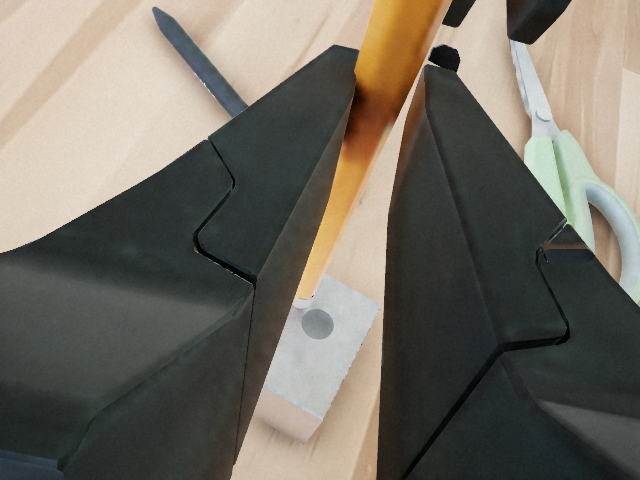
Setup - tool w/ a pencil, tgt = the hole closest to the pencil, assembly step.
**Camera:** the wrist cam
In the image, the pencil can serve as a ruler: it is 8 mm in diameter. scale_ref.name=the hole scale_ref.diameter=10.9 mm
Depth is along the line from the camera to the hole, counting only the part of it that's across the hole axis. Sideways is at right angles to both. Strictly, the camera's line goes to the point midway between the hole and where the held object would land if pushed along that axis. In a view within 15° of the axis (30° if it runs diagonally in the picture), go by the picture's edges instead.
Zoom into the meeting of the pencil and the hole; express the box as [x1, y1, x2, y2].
[210, 230, 360, 380]
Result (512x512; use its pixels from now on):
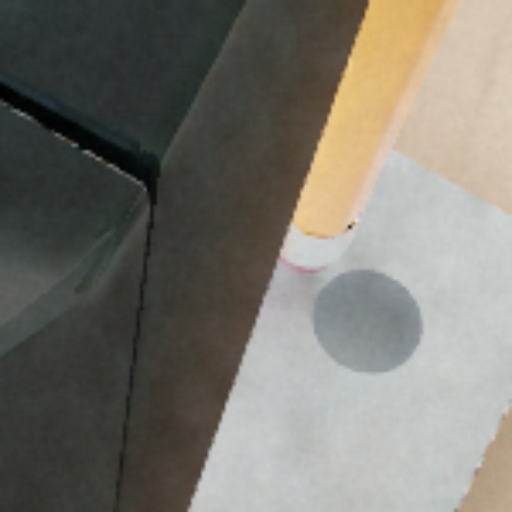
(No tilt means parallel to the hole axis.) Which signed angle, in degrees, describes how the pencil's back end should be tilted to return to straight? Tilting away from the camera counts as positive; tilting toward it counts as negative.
+15°
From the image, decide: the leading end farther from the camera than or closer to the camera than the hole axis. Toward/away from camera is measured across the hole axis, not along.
farther
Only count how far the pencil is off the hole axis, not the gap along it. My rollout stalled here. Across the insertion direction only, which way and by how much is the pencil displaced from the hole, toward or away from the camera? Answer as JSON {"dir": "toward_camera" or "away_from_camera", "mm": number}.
{"dir": "away_from_camera", "mm": 3.4}
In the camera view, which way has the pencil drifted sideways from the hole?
To the left
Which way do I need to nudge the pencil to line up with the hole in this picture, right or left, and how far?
Right, 8.7 mm
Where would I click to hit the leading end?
(305, 241)
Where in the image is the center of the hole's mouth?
(367, 321)
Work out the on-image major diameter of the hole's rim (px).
113 px
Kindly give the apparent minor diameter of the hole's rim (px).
101 px
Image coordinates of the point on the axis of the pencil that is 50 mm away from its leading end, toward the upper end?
(361, 93)
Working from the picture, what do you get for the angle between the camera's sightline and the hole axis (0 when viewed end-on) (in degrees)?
27°
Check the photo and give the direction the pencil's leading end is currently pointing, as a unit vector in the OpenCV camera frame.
[-0.11, 0.31, 0.94]
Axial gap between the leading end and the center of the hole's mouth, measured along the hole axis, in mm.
3.3 mm
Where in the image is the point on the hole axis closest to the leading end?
(374, 307)
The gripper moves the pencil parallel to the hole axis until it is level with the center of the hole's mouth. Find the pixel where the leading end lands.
(300, 255)
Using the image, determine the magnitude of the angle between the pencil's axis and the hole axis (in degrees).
15°
